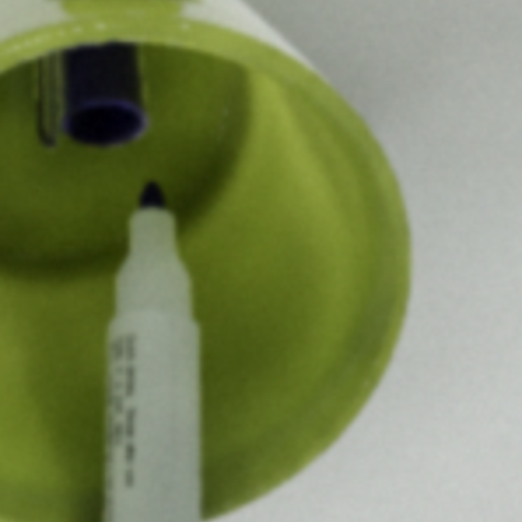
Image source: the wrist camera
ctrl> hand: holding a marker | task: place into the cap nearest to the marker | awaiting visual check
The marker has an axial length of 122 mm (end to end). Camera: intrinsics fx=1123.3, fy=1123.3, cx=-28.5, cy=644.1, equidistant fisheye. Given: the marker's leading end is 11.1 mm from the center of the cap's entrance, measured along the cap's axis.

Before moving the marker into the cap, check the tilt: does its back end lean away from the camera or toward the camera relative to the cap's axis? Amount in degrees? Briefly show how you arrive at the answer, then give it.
Leading end at (151, 181)
50 mm back along its center line: (153, 453)
If it were straight, that would be at (174, 454)
The difference has a component of 1.5 px toward the camera
At about 1.84 px/mm, that's 1.5 / 1.84 = 0.8 mm
Its back end leans asin(0.8 / 50) = 1° that way, so its leading end points away from the camera
=> toward, 1°
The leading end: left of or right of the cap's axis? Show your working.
Leading end at (151, 181), cap at (105, 125)
Gap along the axis ≈ 11.1 mm
Pushed straight in, it lands at (146, 129)
Its miss has a component of 40.7 px right
Scale that way ≈ 5.69 px/mm
Offset = 40.7 / 5.69 = 7.2 mm
=> right
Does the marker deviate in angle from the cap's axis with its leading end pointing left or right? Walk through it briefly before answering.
Leading end at (151, 181)
50 mm back along its center line: (153, 453)
If it were straight, that would be at (174, 454)
The difference has a component of 21.0 px left
At about 6.32 px/mm, that's 21.0 / 6.32 = 3.3 mm
Its back end leans asin(3.3 / 50) = 4° that way, so its leading end points right
=> right
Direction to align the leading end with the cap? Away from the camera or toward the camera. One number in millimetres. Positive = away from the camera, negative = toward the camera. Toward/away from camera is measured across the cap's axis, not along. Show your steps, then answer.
Leading end at (151, 181), cap at (105, 125)
Gap along the axis ≈ 11.1 mm
Pushed straight in, it lands at (146, 129)
Its miss has a component of 6.5 px away from the camera
Scale that way ≈ 3.06 px/mm
Offset = 6.5 / 3.06 = 2.1 mm
=> -2.1
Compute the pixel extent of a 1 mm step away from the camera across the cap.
3.1
